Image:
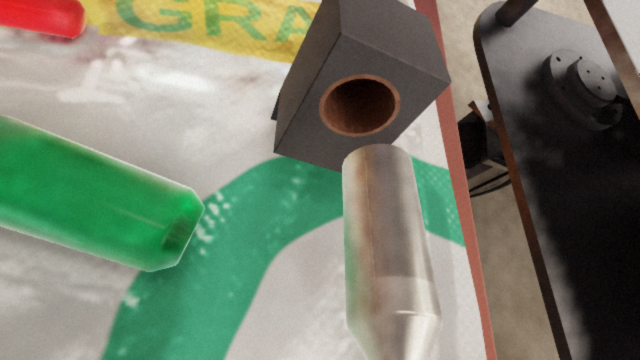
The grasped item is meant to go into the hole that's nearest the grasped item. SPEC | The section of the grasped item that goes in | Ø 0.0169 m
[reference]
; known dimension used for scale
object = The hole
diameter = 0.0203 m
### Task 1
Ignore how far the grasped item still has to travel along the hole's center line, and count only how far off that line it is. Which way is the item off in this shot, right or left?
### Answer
It's off to the right.

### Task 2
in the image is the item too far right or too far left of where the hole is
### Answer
too far right

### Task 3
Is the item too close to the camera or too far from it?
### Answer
Too close

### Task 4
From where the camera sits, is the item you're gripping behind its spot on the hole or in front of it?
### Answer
In front

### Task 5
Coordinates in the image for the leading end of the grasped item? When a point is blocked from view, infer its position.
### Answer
(376, 166)

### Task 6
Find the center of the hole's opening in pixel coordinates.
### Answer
(359, 108)

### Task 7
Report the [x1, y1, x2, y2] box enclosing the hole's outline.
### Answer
[323, 78, 395, 133]

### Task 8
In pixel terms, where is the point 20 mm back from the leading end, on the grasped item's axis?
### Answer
(385, 241)

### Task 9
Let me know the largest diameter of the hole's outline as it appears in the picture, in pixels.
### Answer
73 px

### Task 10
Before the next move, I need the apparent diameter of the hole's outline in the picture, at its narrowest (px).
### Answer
54 px

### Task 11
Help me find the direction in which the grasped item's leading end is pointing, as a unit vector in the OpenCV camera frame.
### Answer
[0.01, -0.80, 0.60]

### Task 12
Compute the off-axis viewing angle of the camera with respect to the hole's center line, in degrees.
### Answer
43°

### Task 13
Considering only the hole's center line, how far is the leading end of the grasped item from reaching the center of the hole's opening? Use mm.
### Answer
21.8 mm

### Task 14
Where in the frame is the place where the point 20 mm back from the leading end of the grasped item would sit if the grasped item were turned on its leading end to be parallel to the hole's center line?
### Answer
(385, 242)

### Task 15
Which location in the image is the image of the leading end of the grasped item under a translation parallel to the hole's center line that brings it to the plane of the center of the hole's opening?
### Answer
(368, 104)
